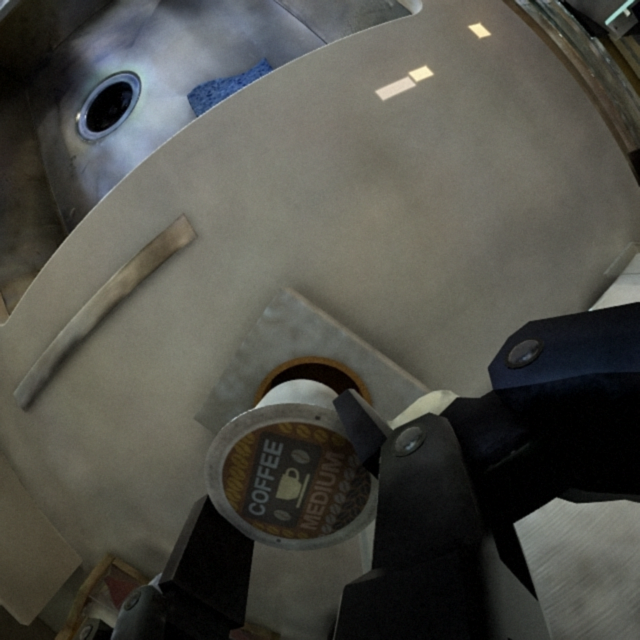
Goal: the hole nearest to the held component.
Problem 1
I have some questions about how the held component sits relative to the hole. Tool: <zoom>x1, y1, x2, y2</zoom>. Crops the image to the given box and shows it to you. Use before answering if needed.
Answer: <zoom>220, 240, 470, 490</zoom>
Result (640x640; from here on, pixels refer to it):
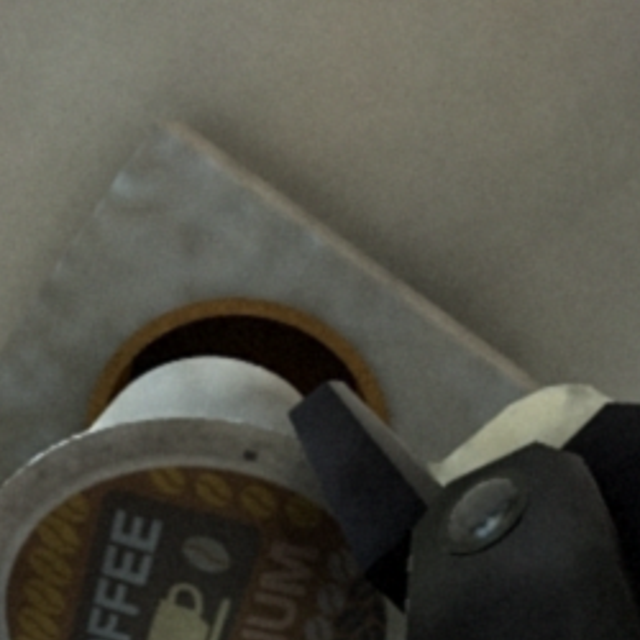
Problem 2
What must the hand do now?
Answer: Shift the held component 3 mm to the right and 3 mm nearer to the camera. Then push it straight in.
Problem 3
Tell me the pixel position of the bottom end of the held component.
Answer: (211, 467)
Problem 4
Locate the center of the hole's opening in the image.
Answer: (236, 447)
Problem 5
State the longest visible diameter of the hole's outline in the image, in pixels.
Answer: 273
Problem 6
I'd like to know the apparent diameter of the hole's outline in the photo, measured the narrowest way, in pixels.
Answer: 248
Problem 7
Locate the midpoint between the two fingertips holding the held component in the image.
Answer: (182, 588)
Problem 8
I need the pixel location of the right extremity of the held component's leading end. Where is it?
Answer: (329, 480)
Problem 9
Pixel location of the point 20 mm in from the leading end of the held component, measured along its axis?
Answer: (204, 528)
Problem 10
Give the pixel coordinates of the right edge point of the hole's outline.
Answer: (372, 463)
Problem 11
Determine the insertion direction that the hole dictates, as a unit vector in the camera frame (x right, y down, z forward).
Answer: [0.02, -0.09, 1.00]
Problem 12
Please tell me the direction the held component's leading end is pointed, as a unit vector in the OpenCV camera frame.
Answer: [-0.01, -0.10, 0.99]
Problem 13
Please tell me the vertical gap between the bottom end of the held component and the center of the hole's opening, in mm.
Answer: 3
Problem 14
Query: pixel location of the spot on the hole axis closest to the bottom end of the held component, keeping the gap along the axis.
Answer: (236, 454)
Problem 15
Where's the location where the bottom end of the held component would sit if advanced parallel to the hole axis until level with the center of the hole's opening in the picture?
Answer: (212, 459)
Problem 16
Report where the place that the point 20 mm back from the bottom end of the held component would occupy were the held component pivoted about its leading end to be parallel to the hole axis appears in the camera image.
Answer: (201, 526)
